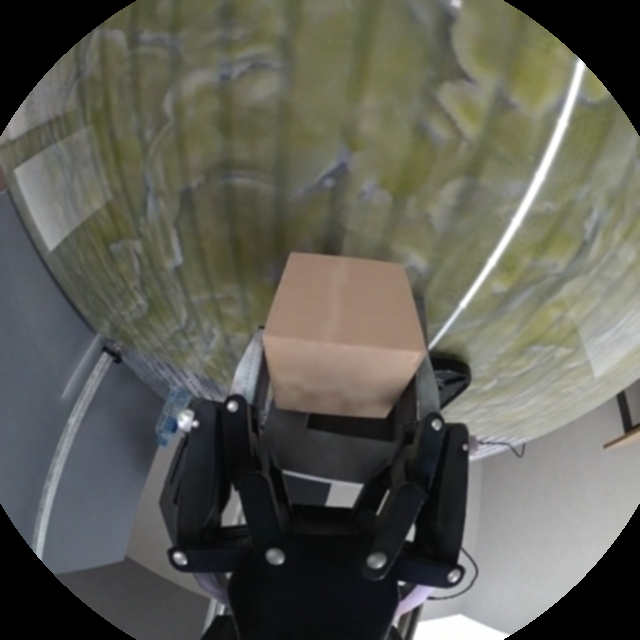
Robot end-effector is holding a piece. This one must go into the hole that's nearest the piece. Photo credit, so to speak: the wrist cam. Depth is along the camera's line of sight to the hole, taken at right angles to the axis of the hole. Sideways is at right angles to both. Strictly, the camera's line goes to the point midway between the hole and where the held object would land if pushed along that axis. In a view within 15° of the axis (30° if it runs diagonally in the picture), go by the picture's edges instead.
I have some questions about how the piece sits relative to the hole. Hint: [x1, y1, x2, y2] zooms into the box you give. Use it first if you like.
[180, 260, 440, 520]
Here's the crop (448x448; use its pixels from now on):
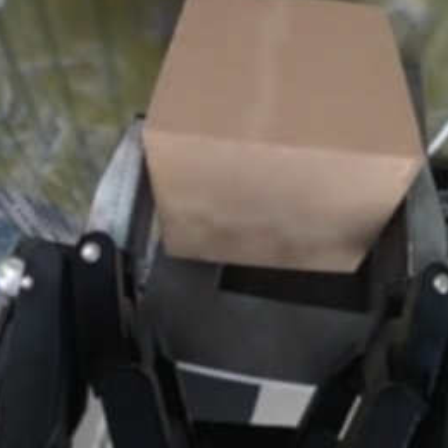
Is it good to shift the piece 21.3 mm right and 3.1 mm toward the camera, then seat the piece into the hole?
Not yet. Swing the piece's rear end 2.1° right and 5.8° toward the camera, pivoting on its leading end. Turn it 5.8° clockwise, as seen from its rear end. Then make that move, and guide it straight in.
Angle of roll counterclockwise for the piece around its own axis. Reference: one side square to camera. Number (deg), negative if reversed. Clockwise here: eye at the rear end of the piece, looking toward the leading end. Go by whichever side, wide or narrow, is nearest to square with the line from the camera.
5.5
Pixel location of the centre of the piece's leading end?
(265, 189)
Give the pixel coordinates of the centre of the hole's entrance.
(318, 222)
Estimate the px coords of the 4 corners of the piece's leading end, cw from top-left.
(193, 119), (344, 134), (354, 273), (164, 256)
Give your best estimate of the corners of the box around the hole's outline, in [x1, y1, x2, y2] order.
[212, 136, 400, 316]
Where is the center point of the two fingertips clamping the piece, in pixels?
(279, 119)
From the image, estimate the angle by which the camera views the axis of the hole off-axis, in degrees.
26.1°
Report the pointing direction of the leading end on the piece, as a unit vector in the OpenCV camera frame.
[-0.06, 0.70, 0.71]
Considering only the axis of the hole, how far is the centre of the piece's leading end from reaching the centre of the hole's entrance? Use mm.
4.4 mm
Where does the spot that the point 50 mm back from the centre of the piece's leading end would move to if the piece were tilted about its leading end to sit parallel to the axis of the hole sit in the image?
(285, 101)
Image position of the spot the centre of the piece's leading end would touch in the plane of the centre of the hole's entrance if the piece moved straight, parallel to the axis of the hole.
(264, 195)
